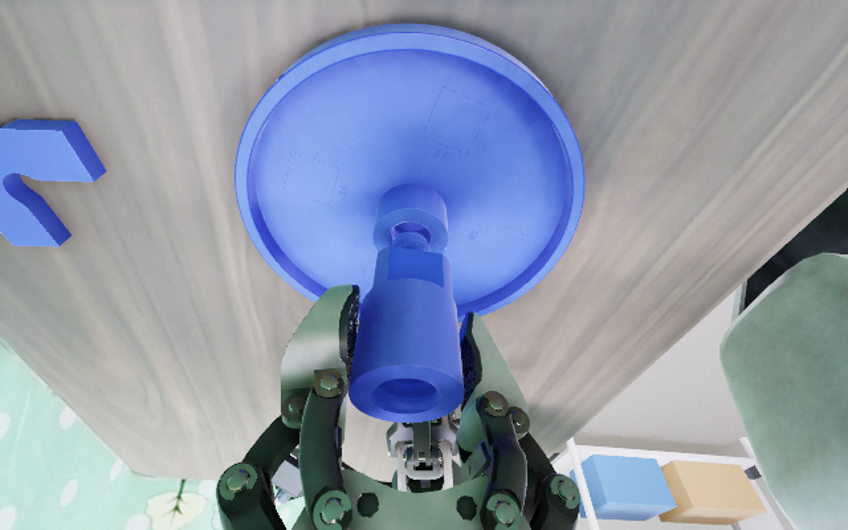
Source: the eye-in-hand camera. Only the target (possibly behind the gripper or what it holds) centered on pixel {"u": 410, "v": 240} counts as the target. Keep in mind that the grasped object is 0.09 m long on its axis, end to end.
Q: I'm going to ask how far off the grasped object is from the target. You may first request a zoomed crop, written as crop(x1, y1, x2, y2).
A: crop(280, 170, 510, 400)
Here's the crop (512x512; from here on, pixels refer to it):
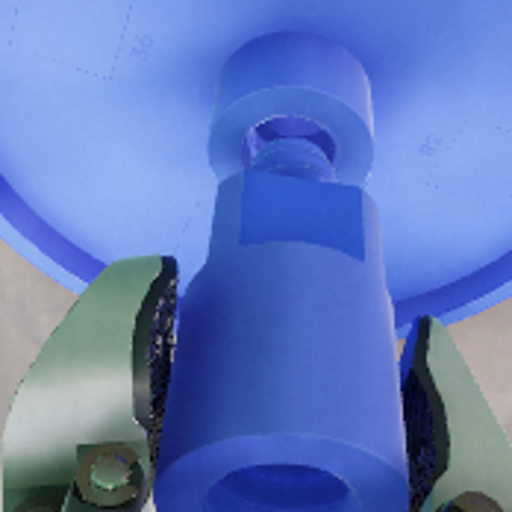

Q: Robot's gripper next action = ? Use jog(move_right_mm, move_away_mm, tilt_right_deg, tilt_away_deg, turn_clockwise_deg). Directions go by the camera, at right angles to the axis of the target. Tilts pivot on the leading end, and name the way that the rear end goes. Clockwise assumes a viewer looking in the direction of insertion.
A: jog(-0.4, 5.5, 0, 1, 0)
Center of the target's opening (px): [290, 156]
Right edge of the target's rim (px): [340, 158]
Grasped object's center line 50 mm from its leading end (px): [287, 318]
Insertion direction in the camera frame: [0.00, -0.68, 0.73]
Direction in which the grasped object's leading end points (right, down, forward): [-0.01, -0.68, 0.74]
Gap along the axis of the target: 8.8 mm
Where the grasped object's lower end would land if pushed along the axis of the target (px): [292, 140]
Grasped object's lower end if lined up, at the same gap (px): [289, 178]
